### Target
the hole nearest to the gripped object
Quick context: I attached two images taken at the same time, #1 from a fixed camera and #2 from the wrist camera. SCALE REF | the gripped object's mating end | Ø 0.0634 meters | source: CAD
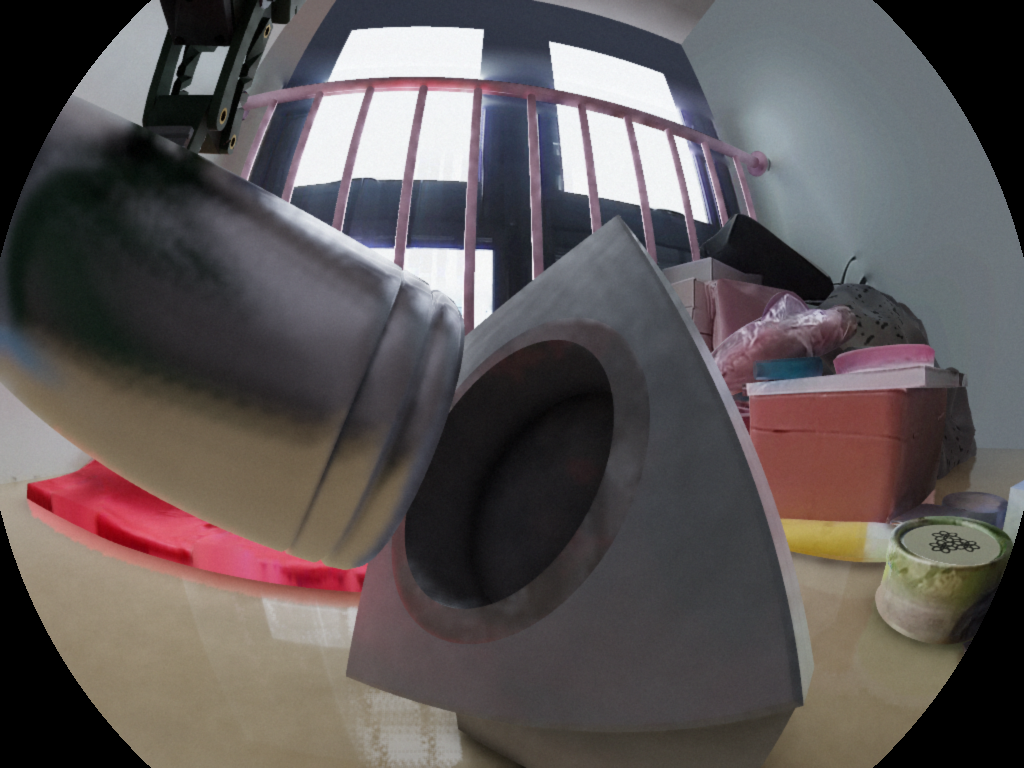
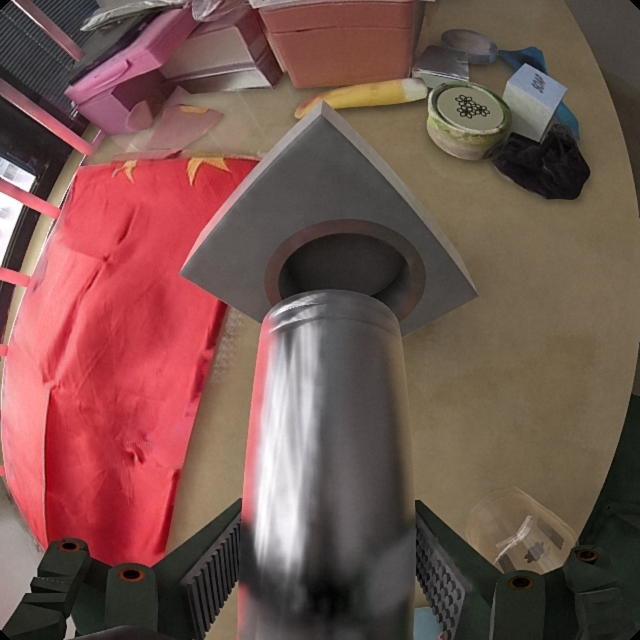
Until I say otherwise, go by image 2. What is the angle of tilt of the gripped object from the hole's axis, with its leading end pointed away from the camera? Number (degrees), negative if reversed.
-7
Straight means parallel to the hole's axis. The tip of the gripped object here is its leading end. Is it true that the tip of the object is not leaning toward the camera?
No
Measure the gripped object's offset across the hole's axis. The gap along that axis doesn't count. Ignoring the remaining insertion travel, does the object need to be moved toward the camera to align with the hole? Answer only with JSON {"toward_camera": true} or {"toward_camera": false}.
{"toward_camera": true}
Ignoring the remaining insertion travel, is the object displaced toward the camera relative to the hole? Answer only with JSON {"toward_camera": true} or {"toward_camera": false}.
{"toward_camera": false}
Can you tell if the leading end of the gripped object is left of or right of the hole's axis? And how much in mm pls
7.6 mm left
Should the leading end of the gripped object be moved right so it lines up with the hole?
Yes
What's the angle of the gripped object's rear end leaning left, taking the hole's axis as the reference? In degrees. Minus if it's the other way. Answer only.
0
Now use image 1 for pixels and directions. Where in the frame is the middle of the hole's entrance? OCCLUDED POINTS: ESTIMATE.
[485, 460]
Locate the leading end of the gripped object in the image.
[390, 431]
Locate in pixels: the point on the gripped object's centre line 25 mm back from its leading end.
[286, 383]
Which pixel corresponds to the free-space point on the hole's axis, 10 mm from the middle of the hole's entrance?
[451, 440]
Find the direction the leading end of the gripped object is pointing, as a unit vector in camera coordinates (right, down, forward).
[0.76, 0.42, 0.49]
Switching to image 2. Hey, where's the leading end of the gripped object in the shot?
[330, 329]
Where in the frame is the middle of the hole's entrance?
[345, 289]
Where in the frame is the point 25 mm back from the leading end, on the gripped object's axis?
[330, 379]
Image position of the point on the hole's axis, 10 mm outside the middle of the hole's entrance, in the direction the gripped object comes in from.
[346, 304]
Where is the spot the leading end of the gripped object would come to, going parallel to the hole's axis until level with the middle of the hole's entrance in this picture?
[330, 297]
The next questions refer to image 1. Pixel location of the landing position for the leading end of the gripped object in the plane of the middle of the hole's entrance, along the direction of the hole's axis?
[460, 471]
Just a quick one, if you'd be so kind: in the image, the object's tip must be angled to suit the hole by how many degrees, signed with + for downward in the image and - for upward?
+7°
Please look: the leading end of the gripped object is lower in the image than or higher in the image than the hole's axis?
Lower
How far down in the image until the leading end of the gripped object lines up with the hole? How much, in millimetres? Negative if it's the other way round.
-5.1
